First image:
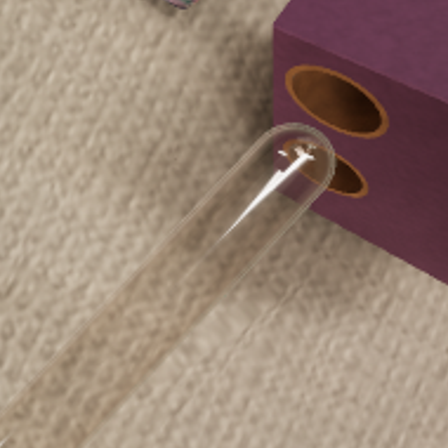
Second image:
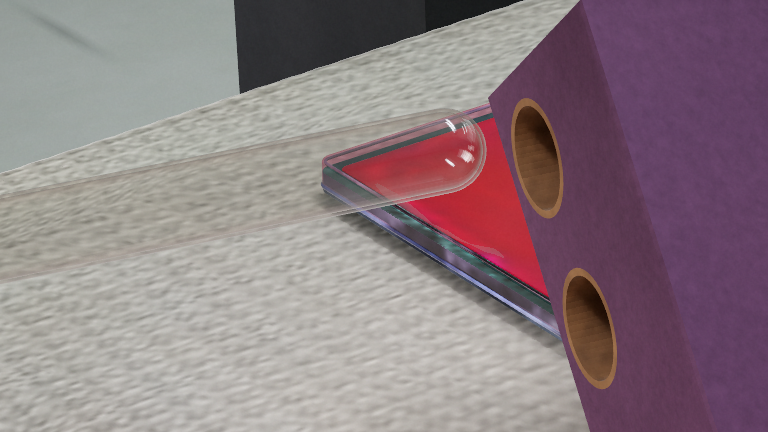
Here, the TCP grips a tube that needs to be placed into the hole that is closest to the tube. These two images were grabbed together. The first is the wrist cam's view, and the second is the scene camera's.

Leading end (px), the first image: [318, 135]
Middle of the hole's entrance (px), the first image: [334, 102]
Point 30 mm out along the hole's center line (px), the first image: [268, 193]
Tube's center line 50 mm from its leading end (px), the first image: [181, 280]
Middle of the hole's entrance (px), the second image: [536, 158]
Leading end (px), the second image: [484, 142]
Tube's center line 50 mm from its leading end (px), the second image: [277, 184]
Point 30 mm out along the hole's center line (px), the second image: [419, 183]
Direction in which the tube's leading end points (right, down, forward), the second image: [0.96, -0.20, 0.21]
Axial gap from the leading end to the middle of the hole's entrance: 12.7 mm
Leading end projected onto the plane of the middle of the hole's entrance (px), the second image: [533, 132]
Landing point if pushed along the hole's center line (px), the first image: [346, 96]

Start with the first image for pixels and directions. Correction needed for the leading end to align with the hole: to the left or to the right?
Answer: Left

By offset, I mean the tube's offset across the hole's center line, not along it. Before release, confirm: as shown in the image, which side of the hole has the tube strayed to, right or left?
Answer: Right

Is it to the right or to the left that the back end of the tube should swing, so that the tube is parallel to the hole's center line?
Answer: Right

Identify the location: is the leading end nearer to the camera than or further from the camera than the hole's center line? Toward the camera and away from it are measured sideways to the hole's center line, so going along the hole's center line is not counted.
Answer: Nearer

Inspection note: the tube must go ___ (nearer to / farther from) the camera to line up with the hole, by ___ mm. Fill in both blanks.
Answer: Farther from, 6.2 mm
